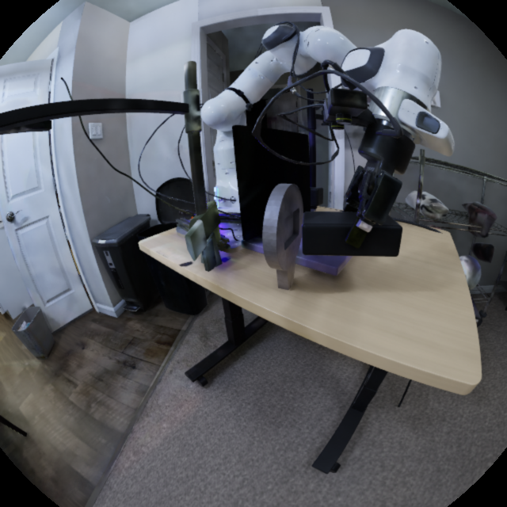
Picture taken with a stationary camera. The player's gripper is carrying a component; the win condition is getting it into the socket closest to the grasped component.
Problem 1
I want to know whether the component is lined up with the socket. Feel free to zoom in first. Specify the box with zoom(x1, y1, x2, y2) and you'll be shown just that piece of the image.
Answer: zoom(250, 130, 450, 330)
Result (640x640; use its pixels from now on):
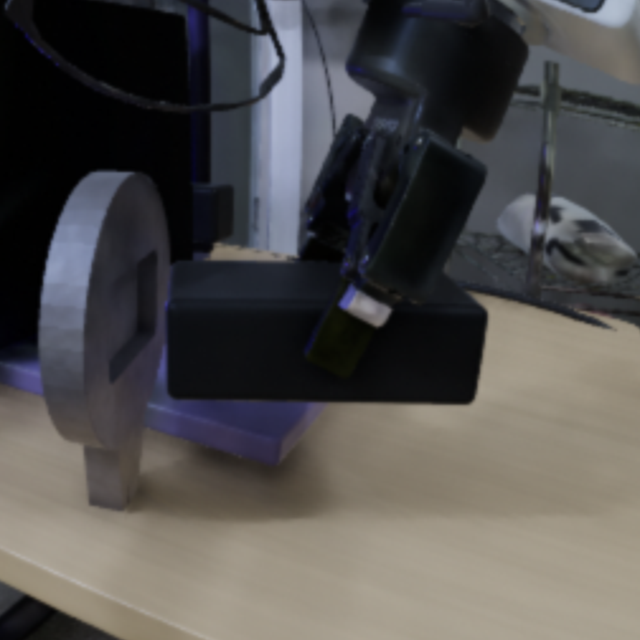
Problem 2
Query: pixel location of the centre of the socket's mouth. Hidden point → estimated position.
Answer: (135, 312)
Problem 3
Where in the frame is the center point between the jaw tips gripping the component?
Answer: (300, 347)
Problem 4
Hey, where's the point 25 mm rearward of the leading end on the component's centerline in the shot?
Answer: (221, 325)
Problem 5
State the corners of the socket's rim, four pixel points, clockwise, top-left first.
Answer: (108, 285), (157, 247), (156, 333), (109, 387)
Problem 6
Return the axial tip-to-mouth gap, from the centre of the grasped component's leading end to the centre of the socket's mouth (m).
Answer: 0.0188 m
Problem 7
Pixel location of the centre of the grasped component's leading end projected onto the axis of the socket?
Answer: (172, 316)
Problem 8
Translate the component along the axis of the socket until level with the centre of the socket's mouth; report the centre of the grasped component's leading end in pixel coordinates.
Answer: (131, 320)
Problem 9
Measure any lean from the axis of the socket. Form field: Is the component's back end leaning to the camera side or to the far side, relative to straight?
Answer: The back end leans 11° to the far side.
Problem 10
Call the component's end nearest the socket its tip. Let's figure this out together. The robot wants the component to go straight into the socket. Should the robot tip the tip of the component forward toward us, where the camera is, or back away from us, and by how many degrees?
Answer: Back away from us, 11 degrees.
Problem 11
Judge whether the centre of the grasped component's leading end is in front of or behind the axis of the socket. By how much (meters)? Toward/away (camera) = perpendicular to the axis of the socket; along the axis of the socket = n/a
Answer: Can't tell exactly from this view: somewhere between 0.0090 m in front and 0.0100 m behind. A closer look or another angle would help.
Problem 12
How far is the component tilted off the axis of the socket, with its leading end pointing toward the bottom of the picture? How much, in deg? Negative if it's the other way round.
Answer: 6
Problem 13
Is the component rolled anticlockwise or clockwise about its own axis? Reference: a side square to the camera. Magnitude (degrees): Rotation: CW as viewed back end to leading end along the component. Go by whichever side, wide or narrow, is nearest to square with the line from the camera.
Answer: anticlockwise, 19°
